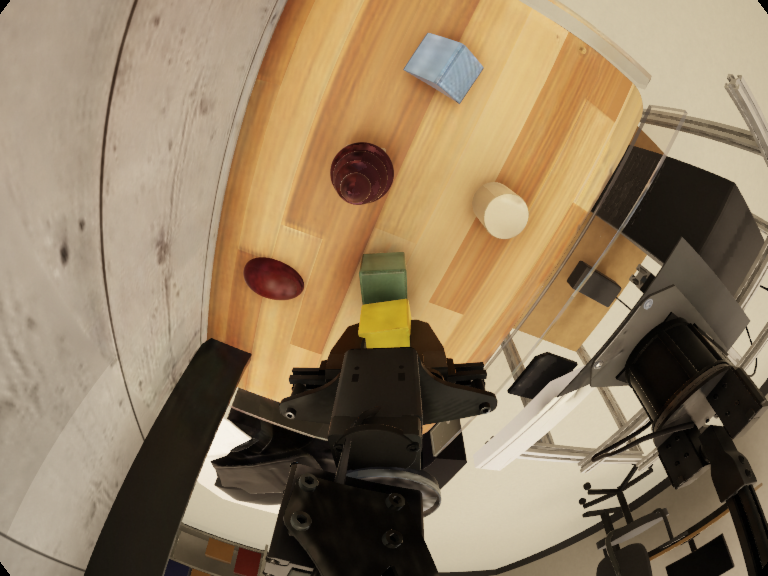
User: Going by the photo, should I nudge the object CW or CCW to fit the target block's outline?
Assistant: Nudge it 6.9° CW.
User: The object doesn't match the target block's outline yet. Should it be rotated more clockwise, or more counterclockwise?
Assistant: It should be rotated more clockwise.
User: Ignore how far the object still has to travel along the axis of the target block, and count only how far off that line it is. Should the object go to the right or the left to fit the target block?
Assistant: It should go to the left.
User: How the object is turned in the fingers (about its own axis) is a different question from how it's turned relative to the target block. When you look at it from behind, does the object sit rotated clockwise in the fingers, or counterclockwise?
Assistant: counterclockwise
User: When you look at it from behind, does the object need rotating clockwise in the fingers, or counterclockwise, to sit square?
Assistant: clockwise
